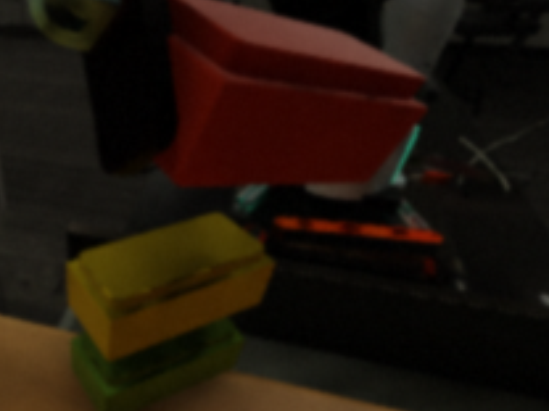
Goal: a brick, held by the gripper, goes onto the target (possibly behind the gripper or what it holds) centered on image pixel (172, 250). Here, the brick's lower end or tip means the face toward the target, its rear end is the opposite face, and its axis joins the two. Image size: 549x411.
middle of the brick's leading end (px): (244, 147)
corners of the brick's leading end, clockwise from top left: (103, 107), (287, 122), (367, 183), (176, 188)
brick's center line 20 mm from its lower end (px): (294, 57)
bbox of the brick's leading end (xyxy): [103, 107, 367, 188]
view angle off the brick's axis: 72°
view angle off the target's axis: 55°
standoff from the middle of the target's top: 39 mm
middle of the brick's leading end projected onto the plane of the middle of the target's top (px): (211, 273)
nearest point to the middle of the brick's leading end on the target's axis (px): (193, 128)
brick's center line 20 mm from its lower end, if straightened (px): (269, 52)

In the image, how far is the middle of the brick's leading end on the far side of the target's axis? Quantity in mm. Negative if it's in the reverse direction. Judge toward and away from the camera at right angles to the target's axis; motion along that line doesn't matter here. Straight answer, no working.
-9

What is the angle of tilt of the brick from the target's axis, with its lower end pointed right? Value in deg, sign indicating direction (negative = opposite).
-15

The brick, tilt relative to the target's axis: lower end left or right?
left

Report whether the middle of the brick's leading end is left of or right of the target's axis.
right

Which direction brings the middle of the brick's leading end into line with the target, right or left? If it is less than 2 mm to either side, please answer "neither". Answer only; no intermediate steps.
left
